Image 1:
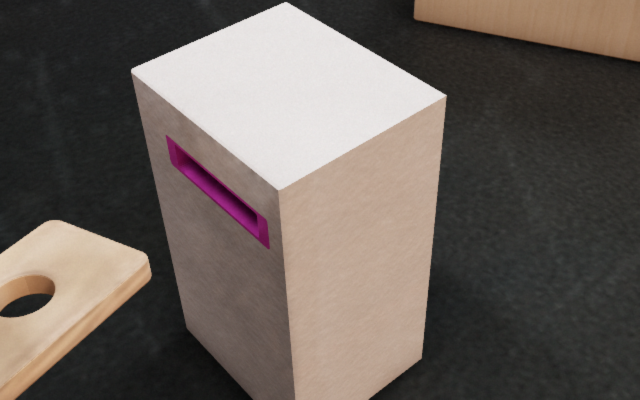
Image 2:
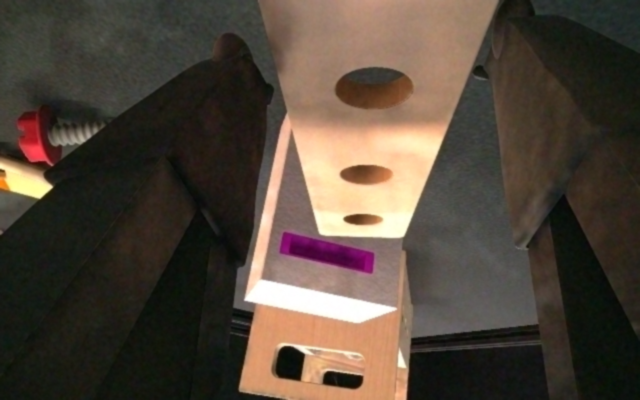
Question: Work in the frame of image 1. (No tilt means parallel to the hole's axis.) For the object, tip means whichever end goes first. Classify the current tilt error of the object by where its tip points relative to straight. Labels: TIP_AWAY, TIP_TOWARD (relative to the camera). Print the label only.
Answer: TIP_AWAY

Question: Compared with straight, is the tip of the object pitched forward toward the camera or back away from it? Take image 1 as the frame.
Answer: The tip is pitched back away from the camera.

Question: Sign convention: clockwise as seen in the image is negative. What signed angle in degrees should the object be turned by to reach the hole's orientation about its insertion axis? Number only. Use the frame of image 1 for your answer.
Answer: -6

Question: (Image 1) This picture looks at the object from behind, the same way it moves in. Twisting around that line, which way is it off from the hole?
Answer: Counterclockwise.

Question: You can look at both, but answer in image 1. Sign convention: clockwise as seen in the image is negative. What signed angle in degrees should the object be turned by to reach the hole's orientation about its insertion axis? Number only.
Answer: -6

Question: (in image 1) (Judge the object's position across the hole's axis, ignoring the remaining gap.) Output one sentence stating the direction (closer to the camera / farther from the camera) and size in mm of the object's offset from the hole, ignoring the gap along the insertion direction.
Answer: The object is 4.6 mm farther from the camera.

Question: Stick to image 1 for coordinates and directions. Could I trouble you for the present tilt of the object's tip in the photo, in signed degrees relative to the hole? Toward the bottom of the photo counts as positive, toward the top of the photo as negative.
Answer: -9°

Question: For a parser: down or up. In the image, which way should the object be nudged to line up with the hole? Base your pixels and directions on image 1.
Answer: down

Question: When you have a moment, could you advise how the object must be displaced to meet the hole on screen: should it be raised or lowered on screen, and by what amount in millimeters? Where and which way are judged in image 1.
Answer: Lowered, 1.1 mm
